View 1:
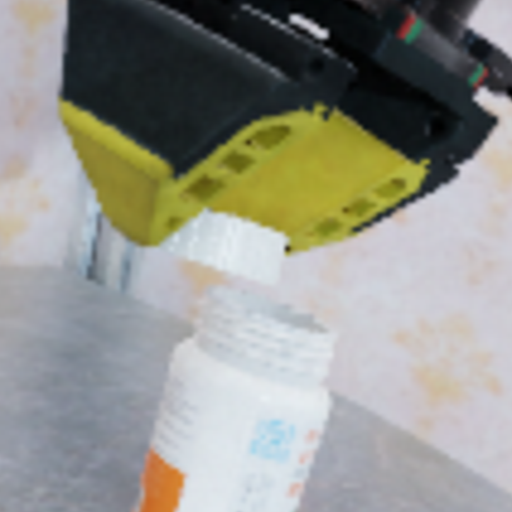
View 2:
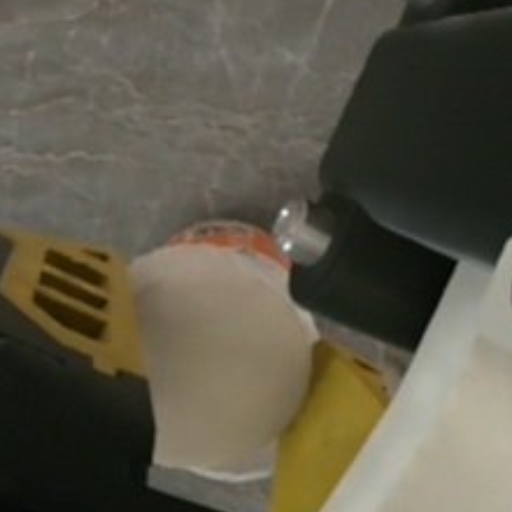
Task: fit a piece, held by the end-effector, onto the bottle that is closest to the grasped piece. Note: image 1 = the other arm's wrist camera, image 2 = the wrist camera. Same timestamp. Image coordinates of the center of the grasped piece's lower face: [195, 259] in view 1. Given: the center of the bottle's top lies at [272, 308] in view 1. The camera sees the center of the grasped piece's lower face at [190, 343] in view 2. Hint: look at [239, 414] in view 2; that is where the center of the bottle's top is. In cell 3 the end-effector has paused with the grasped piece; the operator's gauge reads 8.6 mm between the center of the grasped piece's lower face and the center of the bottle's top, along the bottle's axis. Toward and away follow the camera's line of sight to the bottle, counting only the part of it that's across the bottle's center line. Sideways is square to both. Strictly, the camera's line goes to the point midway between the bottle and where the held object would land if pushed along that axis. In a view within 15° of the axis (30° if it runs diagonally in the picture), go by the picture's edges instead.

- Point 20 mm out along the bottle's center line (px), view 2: [245, 463]
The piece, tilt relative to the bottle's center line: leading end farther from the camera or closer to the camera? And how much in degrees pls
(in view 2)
Closer, 1°
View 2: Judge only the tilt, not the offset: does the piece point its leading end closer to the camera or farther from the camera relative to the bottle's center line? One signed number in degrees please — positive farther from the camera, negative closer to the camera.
-1
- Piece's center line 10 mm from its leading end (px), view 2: [198, 364]
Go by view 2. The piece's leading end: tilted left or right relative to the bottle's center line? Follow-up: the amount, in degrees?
Left, 8°
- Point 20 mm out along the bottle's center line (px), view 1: [289, 244]
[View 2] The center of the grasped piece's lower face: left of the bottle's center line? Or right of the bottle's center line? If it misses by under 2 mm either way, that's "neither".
Left
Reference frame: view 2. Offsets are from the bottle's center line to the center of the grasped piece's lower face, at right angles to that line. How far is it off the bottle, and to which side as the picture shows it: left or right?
8.8 mm to the left
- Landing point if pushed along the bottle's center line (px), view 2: [190, 326]
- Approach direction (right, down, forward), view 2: [-0.06, -0.12, 0.99]
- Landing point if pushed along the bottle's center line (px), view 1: [189, 287]
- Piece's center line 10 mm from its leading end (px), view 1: [204, 225]
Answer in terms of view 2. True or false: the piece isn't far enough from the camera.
True
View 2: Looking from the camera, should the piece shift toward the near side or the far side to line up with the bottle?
Far side
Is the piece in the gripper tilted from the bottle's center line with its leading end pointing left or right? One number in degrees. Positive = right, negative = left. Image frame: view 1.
-1
